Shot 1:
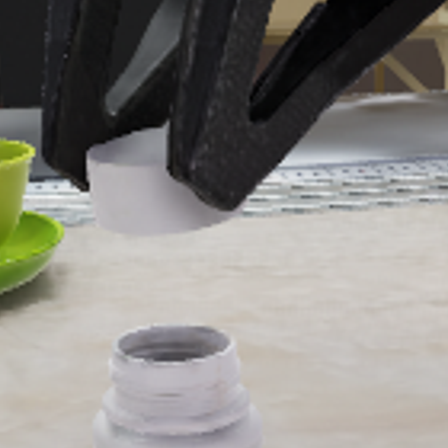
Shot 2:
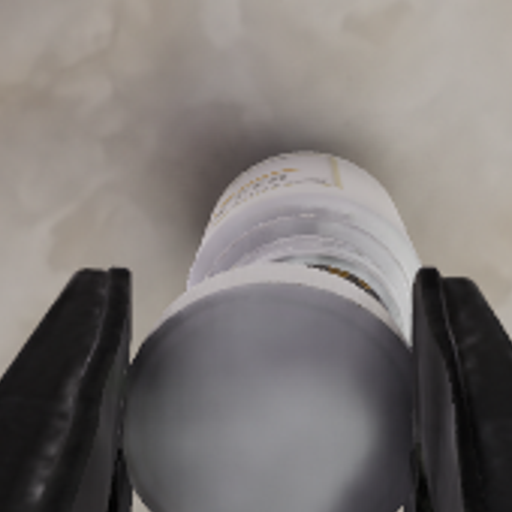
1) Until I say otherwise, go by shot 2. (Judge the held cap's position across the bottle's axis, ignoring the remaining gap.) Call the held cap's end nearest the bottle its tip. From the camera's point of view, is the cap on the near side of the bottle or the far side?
The near side.
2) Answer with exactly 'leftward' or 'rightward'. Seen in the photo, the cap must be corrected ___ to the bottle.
rightward
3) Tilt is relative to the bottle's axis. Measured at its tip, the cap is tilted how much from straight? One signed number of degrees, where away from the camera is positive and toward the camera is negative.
+7.2°
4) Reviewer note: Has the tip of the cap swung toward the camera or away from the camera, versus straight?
The tip has swung 7.2° away from the camera.
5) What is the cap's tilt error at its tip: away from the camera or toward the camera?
The tip is off by 7.2° away from the camera.
